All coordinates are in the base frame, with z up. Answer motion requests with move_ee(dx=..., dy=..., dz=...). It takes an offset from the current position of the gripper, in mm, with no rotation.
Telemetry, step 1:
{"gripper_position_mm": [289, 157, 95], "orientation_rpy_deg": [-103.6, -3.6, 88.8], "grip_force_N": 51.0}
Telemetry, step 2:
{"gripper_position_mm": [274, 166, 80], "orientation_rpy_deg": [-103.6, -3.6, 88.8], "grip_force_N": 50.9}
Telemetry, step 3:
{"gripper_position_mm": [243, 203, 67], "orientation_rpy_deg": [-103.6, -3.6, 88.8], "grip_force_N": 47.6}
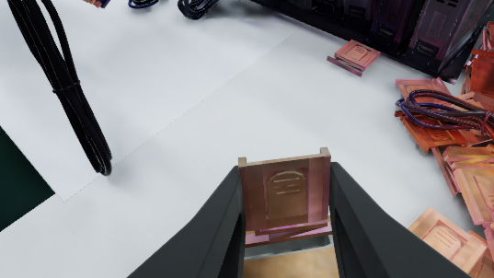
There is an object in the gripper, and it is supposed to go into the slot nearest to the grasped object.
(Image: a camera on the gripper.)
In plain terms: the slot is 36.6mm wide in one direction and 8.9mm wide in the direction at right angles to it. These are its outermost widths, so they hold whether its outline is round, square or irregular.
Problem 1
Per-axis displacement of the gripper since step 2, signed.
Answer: [-31, 37, -13]
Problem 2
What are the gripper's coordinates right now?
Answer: [243, 203, 67]
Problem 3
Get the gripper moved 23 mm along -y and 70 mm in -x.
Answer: move_ee(dx=-70, dy=-23, dz=0)
